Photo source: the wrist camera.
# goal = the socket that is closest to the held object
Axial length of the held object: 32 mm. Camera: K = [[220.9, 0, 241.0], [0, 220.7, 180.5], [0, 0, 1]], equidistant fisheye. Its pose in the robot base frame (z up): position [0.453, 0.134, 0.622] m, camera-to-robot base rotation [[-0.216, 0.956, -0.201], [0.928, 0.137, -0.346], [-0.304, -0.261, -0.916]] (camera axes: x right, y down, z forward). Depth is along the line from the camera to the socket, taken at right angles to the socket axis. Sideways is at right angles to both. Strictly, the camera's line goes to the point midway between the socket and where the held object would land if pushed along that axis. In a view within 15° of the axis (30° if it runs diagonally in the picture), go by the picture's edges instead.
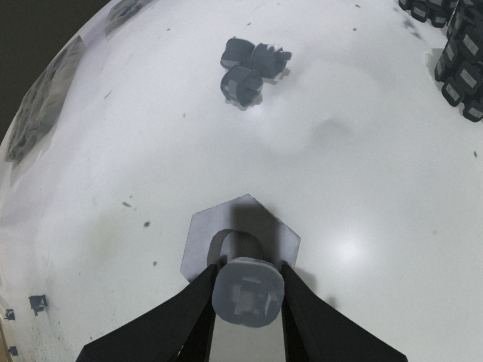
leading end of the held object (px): [249, 286]
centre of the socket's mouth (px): [233, 257]
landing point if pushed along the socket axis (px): [253, 283]
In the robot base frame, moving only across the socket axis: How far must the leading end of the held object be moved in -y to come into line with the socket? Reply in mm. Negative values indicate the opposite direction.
15.0
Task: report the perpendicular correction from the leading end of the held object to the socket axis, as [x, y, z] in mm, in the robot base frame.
[-11.8, -15.0, 0.0]
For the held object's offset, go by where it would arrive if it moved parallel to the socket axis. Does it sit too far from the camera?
No.
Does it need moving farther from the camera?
Yes.
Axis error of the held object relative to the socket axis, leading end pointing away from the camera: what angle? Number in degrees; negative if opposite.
12
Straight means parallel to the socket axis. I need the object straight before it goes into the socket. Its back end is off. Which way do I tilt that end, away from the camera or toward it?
Away from the camera.
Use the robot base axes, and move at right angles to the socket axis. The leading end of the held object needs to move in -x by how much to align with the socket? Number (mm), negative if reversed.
11.8
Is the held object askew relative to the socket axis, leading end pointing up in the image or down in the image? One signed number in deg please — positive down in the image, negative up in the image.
-6
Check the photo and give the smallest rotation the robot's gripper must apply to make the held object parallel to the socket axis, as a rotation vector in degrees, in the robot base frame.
[13, 2, 0]
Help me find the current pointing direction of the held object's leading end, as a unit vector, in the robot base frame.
[0.03, -0.23, -0.97]
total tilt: 13°
